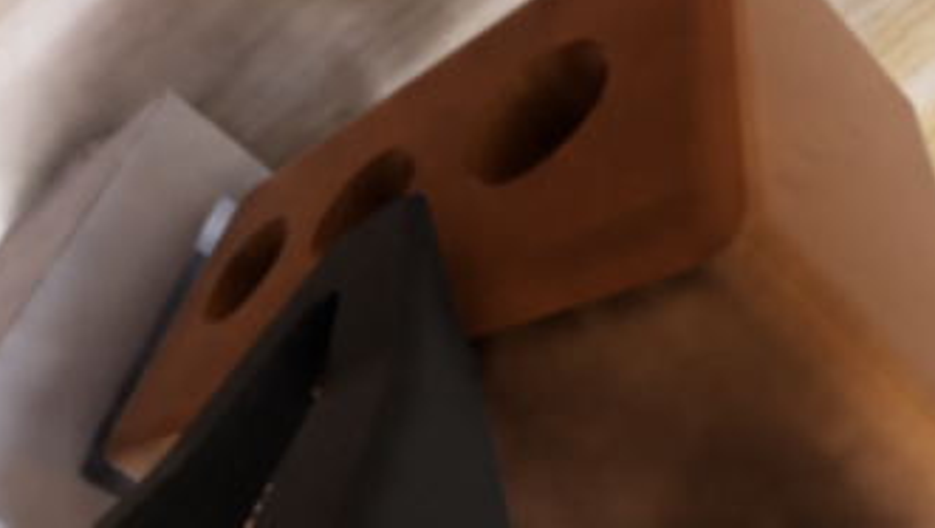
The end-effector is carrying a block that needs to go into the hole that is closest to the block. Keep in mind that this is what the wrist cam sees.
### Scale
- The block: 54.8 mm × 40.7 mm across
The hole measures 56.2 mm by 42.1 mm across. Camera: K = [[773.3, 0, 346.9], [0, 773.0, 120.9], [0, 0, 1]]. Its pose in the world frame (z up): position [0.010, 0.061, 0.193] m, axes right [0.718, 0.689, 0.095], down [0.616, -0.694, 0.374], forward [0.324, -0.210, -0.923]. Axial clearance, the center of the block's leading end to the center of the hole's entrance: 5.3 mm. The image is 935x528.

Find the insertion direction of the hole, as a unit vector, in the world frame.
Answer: [0.00, -0.85, -0.52]

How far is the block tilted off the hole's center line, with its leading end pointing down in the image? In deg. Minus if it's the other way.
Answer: 1

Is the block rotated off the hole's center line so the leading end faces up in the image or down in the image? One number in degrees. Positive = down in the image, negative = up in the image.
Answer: 1

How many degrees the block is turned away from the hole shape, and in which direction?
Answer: 2° clockwise

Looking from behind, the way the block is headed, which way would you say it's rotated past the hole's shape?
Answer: Clockwise.

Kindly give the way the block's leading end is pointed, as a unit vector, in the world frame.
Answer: [0.03, -0.86, -0.52]

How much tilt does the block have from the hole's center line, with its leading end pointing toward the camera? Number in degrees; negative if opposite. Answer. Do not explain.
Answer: -1

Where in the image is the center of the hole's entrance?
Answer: (250, 376)

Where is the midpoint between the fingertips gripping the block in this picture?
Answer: (498, 314)

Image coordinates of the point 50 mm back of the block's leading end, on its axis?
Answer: (469, 295)

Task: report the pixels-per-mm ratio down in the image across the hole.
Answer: 5.7

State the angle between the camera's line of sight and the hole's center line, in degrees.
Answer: 35 degrees

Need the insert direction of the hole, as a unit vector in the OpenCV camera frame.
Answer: [-0.64, 0.40, 0.66]

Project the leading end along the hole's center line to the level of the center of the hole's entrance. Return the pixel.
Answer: (250, 376)

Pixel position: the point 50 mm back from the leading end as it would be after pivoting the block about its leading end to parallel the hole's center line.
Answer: (477, 302)

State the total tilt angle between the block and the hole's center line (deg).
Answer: 2 degrees
